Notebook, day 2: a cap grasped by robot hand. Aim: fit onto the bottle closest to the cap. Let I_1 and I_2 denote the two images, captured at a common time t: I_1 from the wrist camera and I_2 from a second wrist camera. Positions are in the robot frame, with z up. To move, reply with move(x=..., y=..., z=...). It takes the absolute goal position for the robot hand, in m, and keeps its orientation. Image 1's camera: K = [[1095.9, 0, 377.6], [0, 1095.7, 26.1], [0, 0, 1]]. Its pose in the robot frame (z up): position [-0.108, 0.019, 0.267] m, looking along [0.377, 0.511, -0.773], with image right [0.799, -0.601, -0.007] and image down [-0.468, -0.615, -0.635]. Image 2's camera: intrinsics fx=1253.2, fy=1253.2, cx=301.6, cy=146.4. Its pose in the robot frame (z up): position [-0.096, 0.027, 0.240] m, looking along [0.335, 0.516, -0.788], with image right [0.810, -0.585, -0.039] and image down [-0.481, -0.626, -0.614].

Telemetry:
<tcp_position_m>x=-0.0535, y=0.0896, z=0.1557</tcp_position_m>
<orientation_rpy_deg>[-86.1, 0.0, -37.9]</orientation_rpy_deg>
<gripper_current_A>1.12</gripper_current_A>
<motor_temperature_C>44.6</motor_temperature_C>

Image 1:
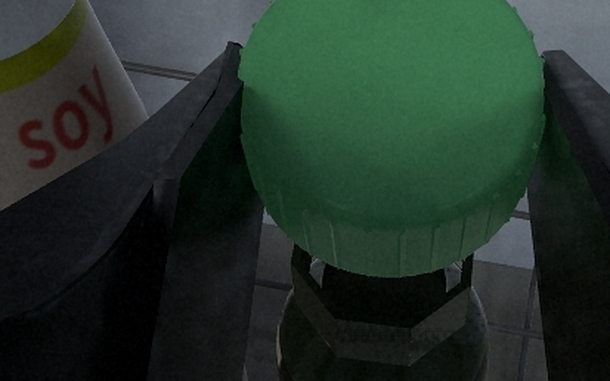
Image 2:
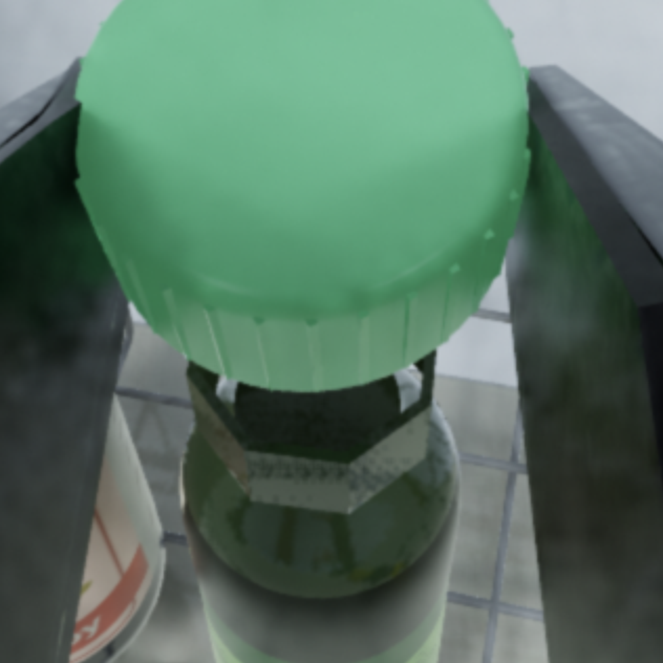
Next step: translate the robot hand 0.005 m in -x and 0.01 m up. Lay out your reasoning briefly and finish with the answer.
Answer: Now at x=-0.0535, y=0.0896, z=0.1557
Move by x=-0.0050, y=0.0000, z=0.0100
x: -0.0535 - 0.0050 = -0.0585
y: 0.0896 + 0.0000 = 0.0896
z: 0.1557 + 0.0100 = 0.1657
So: move(x=-0.0585, y=0.0896, z=0.1657)
